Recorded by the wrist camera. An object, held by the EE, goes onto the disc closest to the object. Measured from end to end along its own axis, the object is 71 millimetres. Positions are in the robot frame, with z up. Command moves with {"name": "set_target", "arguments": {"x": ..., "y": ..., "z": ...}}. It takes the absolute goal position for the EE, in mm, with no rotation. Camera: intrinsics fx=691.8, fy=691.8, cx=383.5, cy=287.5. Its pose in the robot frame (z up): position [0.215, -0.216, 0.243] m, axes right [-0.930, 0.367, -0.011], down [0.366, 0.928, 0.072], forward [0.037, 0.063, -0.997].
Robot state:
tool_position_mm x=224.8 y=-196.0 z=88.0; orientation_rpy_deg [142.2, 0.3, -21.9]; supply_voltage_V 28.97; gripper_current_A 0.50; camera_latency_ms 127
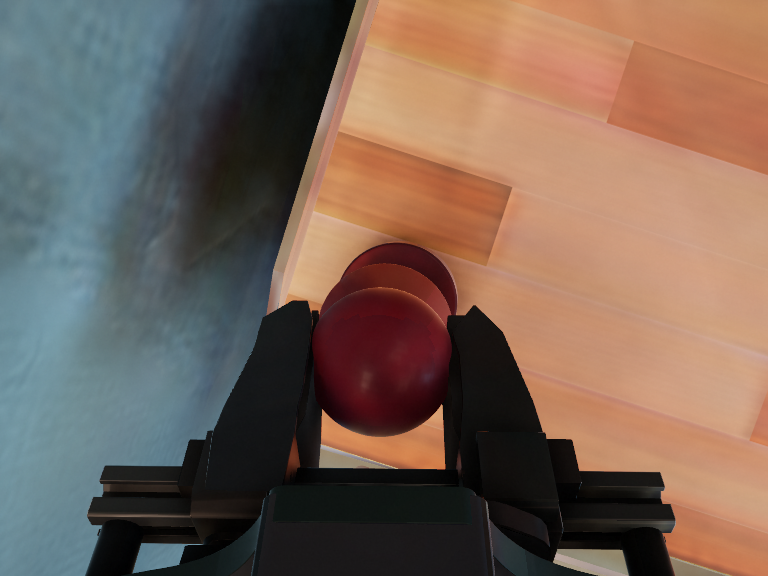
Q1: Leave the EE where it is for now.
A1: {"name": "set_target", "arguments": {"x": 224.8, "y": -196.0, "z": 88.0}}
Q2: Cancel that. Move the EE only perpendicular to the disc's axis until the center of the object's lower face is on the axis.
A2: {"name": "set_target", "arguments": {"x": 219.7, "y": -199.7, "z": 88.0}}
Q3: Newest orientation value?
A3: [142.2, 0.3, -21.9]
